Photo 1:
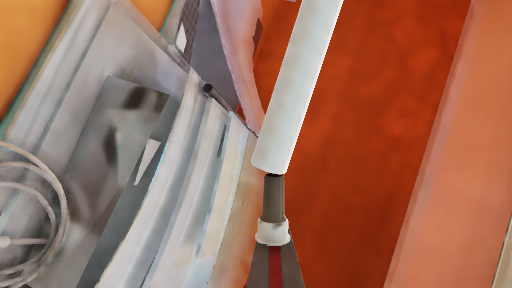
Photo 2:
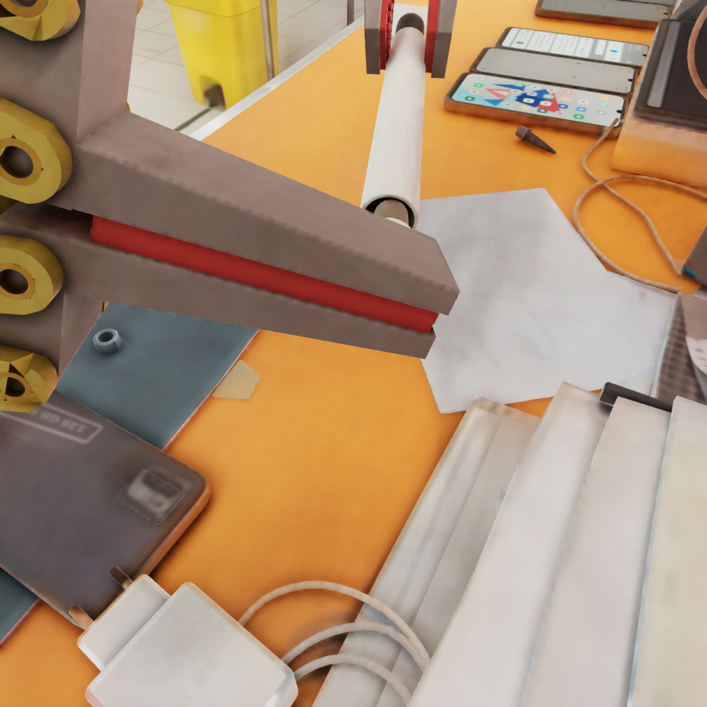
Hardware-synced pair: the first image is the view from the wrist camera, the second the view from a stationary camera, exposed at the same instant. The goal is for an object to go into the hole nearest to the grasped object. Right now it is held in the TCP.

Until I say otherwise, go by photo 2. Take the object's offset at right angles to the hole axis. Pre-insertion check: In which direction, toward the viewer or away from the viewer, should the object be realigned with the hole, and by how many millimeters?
Away from the viewer, 3.3 mm
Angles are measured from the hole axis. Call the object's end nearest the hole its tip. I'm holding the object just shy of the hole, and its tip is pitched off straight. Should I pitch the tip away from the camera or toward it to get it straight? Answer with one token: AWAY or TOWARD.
TOWARD
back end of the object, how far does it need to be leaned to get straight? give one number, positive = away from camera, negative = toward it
+16°
